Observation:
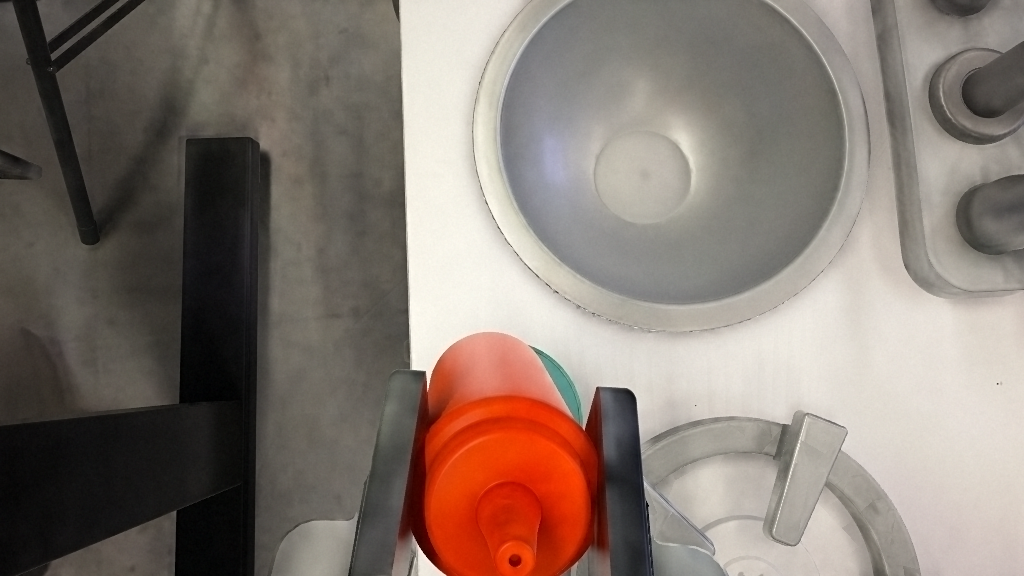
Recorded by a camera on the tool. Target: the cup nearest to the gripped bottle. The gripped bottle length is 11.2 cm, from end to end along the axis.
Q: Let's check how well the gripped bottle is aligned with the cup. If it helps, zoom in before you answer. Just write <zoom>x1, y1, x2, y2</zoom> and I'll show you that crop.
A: <zoom>240, 136, 680, 576</zoom>
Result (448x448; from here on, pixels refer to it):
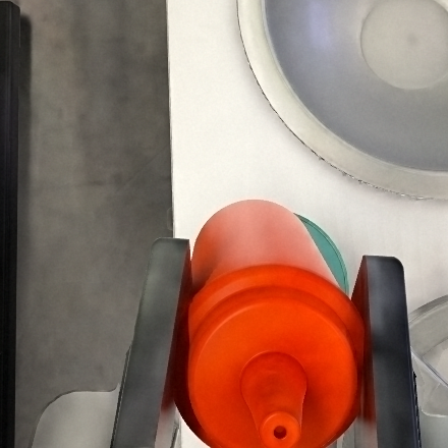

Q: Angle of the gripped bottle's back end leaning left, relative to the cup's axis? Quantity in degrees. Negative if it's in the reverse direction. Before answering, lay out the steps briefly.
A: Leading end at (253, 259)
50 mm back along its center line: (261, 308)
If it were straight, that would be at (249, 262)
The difference has a component of 12.3 px right
At about 4.57 px/mm, that's 12.3 / 4.57 = 2.7 mm
Its back end leans asin(2.7 / 50) = 3° that way, so its leading end points left
Answer: -3

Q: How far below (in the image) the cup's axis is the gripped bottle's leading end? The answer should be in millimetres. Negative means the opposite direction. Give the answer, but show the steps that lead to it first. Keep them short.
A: Leading end at (253, 259), cup at (267, 290)
Gap along the axis ≈ 8.3 mm
Pushed straight in, it lands at (254, 258)
Its miss has a component of 31.9 px up in the image
Scale that way ≈ 3.4 px/mm
Offset = 31.9 / 3.4 = 9.4 mm
Answer: -9.4

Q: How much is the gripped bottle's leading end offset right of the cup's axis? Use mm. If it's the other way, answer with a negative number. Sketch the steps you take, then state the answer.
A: Leading end at (253, 259), cup at (267, 290)
Gap along the axis ≈ 8.3 mm
Pushed straight in, it lands at (254, 258)
Its miss has a component of 13.3 px left
Scale that way ≈ 3.36 px/mm
Offset = 13.3 / 3.36 = 4.0 mm
Answer: -4.0

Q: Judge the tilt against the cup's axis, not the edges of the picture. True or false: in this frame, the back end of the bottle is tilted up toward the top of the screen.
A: False

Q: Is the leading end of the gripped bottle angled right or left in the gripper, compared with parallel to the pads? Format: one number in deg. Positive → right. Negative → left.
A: -3
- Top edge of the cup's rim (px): (267, 211)
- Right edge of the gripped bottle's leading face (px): (314, 258)
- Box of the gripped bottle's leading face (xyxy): [192, 198, 313, 318]
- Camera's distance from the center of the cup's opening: 22.0 cm
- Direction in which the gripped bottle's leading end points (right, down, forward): [-0.07, -0.07, 1.00]
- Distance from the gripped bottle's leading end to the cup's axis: 10.2 mm
